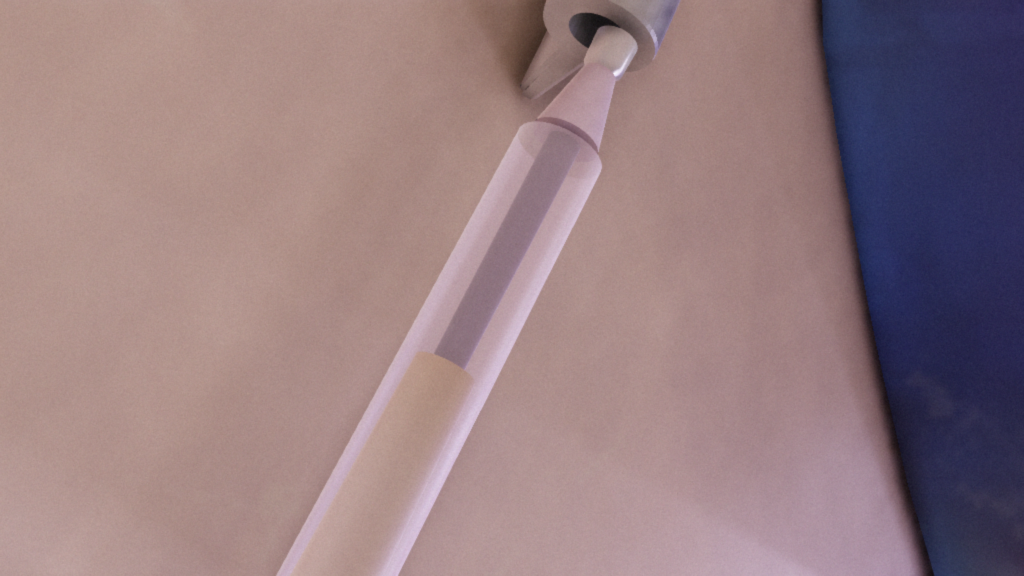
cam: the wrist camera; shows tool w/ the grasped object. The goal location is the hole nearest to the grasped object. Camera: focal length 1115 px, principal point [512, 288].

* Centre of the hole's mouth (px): [598, 34]
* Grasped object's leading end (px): [616, 41]
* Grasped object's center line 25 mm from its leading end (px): [525, 216]
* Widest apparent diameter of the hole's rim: 64 px
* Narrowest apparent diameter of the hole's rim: 35 px
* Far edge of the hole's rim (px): [591, 49]
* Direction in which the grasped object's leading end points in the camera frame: [0.43, -0.83, 0.35]
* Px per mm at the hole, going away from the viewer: 4.7
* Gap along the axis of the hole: 1 mm
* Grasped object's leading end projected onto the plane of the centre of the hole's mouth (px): [620, 33]
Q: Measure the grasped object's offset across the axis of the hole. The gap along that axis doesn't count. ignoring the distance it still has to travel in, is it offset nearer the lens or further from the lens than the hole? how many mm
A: nearer the lens, 2 mm
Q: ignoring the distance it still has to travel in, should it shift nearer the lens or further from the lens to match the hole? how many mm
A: further from the lens, 2 mm
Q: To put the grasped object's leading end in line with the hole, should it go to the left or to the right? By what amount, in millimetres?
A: 2 mm left
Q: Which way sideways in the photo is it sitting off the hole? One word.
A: right
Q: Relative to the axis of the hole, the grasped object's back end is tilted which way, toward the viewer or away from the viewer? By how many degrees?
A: 1° toward
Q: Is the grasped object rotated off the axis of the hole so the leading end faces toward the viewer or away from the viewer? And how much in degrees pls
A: 1° away
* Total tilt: 3°
